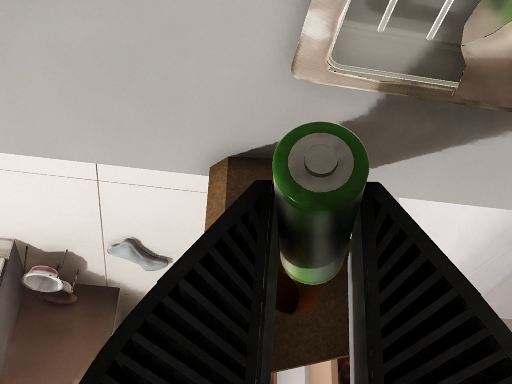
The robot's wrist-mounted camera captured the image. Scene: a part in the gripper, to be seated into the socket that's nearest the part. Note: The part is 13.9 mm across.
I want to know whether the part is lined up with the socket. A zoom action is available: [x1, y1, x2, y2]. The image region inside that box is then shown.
[210, 160, 430, 380]
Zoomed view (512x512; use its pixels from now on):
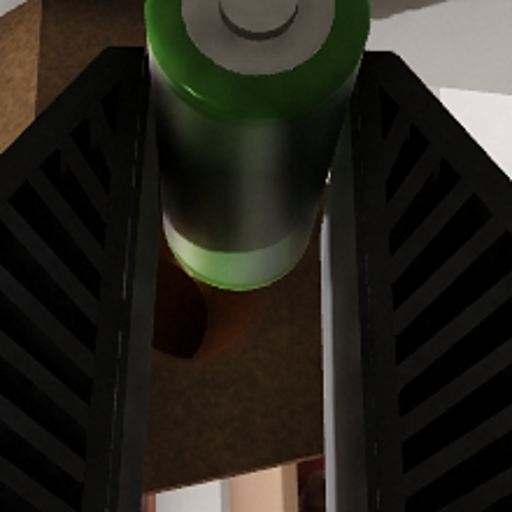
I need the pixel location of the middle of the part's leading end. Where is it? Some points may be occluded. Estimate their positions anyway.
[237, 219]
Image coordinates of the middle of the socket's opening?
[189, 288]
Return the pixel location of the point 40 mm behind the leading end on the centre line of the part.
[252, 59]
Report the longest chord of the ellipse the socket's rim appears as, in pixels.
140 px
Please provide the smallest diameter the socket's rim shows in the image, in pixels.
134 px
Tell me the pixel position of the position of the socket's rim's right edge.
[257, 289]
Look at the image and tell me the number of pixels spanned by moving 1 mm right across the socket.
8.9
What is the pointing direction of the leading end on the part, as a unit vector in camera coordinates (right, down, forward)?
[0.06, 0.37, 0.93]
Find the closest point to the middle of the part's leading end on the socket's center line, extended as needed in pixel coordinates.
[233, 257]
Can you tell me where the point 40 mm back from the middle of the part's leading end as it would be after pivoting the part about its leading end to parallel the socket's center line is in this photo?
[359, 119]
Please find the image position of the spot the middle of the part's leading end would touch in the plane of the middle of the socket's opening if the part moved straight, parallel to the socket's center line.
[192, 255]
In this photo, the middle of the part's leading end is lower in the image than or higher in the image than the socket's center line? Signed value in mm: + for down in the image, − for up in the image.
-3.6
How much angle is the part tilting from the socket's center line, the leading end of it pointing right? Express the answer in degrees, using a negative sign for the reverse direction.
+10
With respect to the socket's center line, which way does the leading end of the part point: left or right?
Right
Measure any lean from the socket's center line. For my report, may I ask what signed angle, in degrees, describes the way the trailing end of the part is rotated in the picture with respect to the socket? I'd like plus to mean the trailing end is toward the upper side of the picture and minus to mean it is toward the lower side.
+6°
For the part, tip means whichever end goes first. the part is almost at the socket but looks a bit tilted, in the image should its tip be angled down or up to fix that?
its tip should be angled up.
